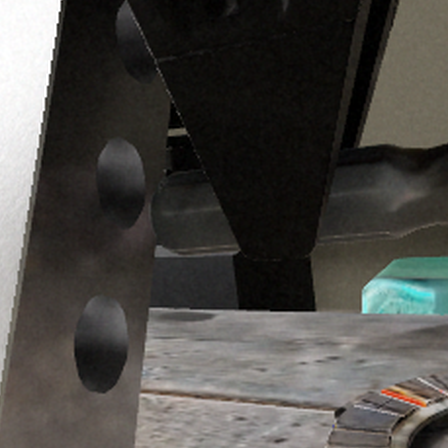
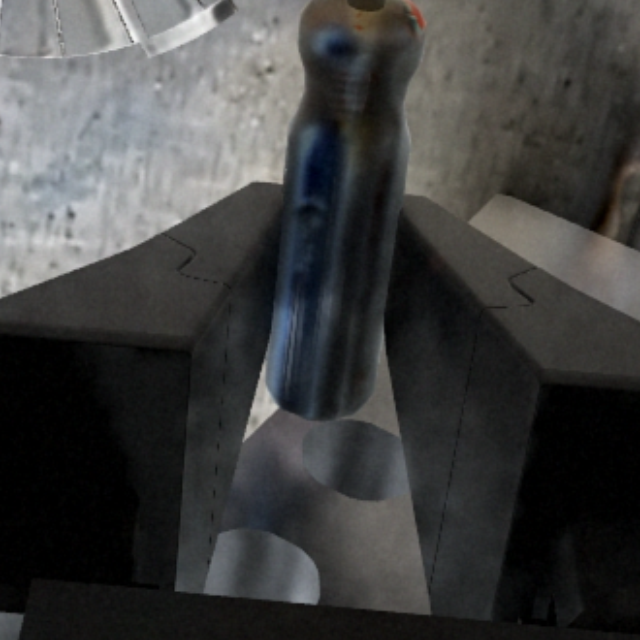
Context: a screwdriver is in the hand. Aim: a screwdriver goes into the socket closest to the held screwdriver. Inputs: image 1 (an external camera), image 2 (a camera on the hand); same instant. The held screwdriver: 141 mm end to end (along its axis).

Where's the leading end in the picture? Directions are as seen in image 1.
[159, 215]

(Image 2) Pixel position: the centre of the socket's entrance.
[359, 459]

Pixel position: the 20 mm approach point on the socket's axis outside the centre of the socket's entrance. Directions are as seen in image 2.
[395, 333]

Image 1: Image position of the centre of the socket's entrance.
[122, 183]

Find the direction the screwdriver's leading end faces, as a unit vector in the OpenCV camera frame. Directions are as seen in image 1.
[-0.90, 0.08, 0.43]

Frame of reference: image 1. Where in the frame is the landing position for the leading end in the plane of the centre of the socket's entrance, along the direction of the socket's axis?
[146, 215]

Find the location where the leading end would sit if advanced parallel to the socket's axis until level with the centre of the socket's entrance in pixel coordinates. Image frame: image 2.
[311, 416]

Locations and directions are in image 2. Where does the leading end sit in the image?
[315, 401]

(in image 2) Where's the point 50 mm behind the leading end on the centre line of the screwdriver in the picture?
[361, 56]

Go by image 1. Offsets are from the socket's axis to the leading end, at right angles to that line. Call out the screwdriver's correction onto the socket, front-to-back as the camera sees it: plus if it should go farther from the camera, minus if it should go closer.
-7.2 mm

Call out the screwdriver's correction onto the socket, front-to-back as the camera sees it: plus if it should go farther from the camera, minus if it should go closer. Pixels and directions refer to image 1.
-7.2 mm

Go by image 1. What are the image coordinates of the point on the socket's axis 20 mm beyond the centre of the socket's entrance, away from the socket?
[228, 174]

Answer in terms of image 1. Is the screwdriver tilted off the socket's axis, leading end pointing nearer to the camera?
Yes

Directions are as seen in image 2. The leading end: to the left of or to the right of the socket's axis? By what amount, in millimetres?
Left, 7.4 mm

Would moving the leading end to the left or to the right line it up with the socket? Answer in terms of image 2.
Right
